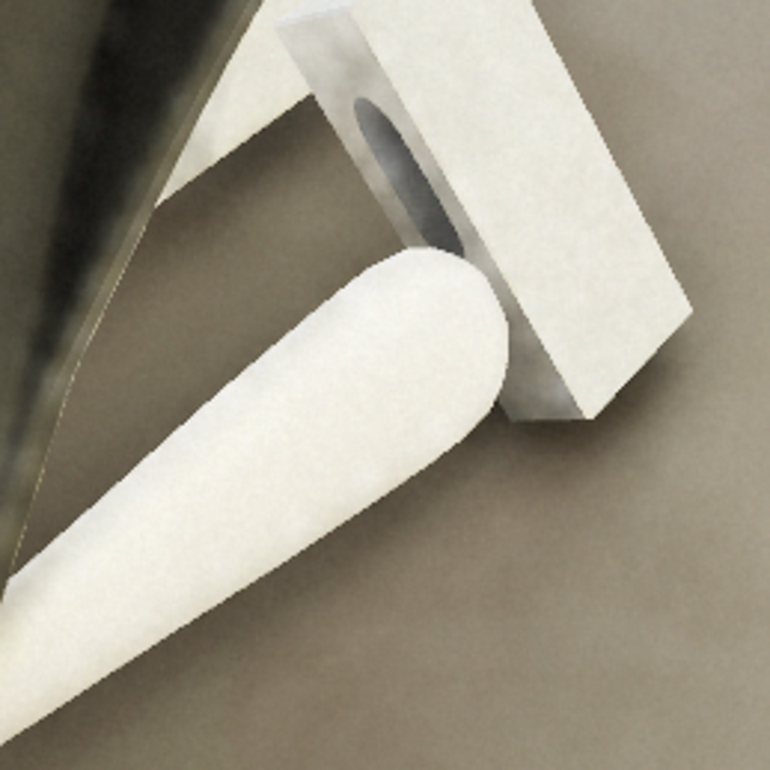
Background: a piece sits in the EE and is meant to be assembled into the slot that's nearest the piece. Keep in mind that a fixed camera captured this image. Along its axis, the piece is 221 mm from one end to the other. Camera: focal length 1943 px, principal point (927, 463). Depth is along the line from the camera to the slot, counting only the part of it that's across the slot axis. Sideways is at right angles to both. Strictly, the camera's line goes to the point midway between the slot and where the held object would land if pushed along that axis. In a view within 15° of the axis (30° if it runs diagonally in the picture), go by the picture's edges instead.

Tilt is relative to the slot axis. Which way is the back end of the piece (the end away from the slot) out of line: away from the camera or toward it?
Toward it
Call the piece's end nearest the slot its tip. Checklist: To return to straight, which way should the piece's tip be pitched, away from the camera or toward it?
The tip should be pitched 2° toward the camera.
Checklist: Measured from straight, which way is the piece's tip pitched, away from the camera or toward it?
The tip is pitched 2° away from the camera.
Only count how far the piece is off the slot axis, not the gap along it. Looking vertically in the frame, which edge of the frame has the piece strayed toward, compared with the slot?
The bottom edge
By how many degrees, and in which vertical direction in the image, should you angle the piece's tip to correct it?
5° up
